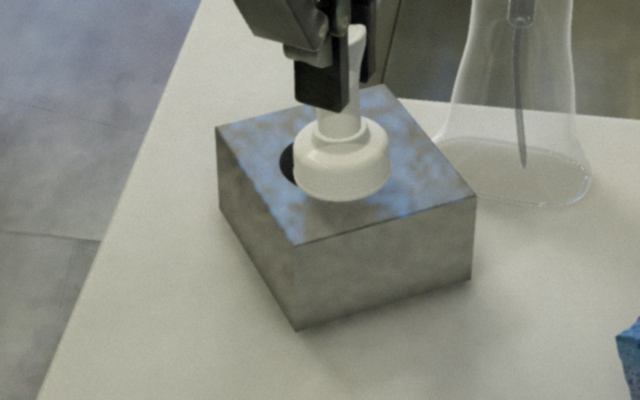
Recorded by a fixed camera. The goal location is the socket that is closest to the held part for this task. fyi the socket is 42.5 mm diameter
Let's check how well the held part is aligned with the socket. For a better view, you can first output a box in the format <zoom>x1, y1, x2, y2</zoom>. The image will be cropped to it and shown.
<zoom>230, 40, 460, 270</zoom>
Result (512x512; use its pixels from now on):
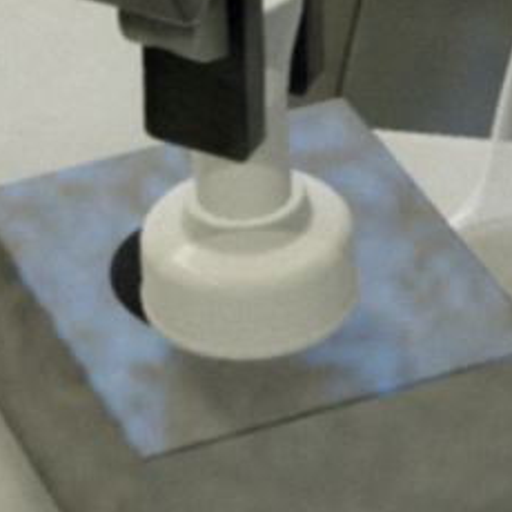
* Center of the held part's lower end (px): (251, 293)
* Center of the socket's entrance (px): (218, 272)
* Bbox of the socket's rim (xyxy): [110, 207, 326, 339]
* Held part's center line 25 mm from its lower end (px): (243, 185)
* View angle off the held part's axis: 53 degrees
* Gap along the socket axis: 7 mm
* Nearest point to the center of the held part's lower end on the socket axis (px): (218, 243)
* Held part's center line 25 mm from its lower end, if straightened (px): (252, 187)
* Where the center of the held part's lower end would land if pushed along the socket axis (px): (251, 321)

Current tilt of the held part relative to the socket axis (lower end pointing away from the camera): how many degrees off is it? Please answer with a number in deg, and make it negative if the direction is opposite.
-1

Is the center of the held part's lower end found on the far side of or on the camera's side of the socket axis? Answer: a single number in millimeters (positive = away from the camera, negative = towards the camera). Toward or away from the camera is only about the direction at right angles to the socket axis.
-16

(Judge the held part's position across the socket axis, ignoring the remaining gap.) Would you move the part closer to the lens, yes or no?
No

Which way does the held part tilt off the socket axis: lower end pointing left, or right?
Right
